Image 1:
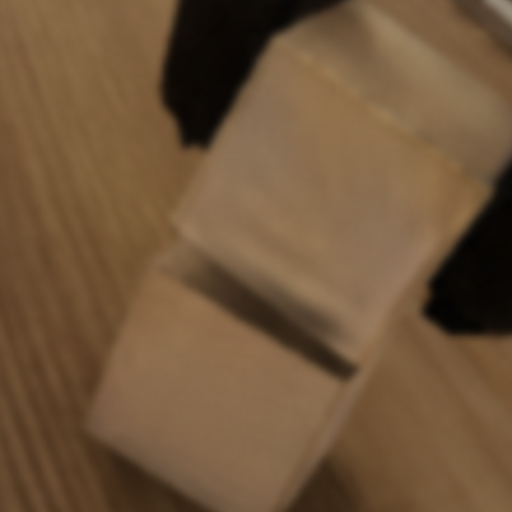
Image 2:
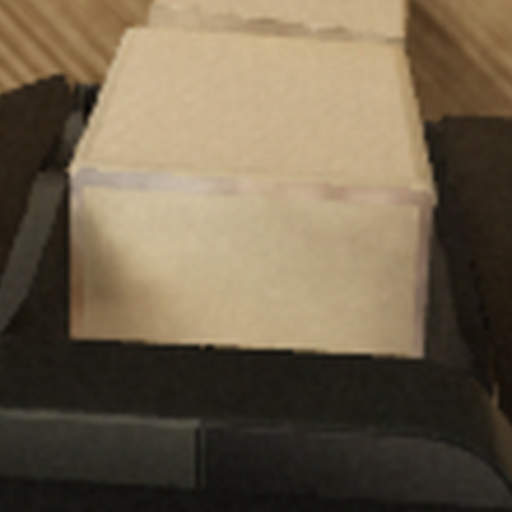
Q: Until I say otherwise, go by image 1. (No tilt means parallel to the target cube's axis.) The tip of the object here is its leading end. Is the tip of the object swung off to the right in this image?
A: No.
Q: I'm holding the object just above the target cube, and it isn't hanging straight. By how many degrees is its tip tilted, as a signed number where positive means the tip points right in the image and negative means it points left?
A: -5°
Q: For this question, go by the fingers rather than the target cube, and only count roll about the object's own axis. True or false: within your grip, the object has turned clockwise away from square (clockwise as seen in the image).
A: True
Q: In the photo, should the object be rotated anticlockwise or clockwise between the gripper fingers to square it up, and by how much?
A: It should be rotated 2° anticlockwise between the fingers.
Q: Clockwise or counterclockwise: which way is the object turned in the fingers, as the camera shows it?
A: clockwise
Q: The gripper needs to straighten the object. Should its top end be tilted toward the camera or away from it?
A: away
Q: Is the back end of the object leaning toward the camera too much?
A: Yes
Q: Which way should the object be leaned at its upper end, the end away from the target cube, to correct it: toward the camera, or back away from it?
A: Back away from it
